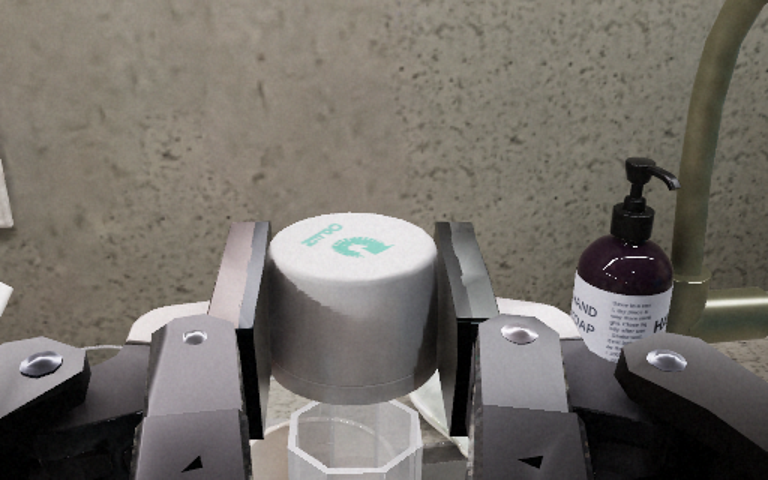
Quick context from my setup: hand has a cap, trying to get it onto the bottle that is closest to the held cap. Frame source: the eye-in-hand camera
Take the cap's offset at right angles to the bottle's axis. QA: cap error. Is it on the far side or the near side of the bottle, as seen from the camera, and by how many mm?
Far side, 2.5 mm
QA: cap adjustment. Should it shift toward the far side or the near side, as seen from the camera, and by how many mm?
Near side, 2.5 mm
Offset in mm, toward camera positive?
-2.5 mm
